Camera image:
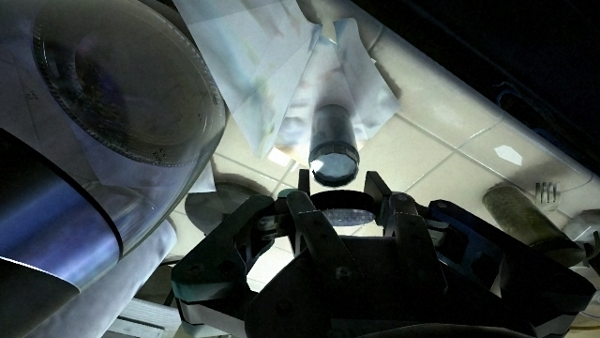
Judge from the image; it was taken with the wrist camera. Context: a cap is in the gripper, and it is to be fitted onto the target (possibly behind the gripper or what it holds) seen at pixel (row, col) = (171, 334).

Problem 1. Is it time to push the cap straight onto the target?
Not yet. Tilt the cap's tail end 24.4° to the near side, pivoting on its leading end. Move the cap 2 mm left and 3 mm to the far side. Then guide it straight on.
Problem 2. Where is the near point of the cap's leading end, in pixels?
(338, 189)
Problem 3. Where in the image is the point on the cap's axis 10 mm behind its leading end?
(340, 216)
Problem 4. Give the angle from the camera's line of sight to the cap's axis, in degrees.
71.8
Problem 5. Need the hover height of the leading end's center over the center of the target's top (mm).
35
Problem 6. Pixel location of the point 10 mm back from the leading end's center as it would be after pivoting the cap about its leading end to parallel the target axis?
(340, 213)
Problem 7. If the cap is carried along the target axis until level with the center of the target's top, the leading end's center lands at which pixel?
(337, 168)
